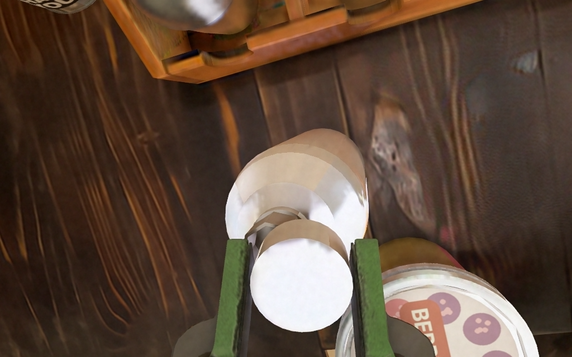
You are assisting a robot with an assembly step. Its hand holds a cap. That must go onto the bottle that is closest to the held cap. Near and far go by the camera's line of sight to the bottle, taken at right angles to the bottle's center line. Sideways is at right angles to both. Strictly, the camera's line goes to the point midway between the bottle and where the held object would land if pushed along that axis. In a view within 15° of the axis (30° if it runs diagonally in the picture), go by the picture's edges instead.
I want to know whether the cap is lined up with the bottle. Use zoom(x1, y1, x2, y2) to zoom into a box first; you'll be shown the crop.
zoom(160, 107, 410, 357)
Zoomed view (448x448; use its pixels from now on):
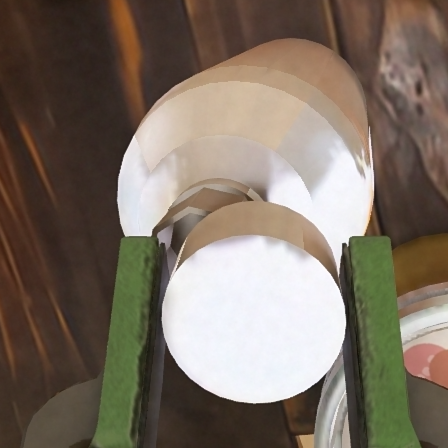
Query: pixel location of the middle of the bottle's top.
[201, 263]
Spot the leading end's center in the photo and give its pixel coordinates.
[256, 277]
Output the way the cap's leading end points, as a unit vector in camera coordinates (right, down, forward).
[0.08, -0.22, 0.97]
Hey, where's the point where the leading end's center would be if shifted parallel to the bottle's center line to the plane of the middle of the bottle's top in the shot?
[266, 249]
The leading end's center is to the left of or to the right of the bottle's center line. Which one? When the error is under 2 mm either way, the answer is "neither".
Right
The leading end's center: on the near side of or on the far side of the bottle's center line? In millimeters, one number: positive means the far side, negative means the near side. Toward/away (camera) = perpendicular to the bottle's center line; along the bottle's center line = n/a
-10.3
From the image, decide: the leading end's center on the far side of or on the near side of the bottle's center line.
Near side
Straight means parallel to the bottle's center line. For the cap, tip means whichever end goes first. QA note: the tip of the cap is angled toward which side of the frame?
Left
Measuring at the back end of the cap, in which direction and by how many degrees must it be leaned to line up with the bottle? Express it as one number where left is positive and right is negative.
+6.7°
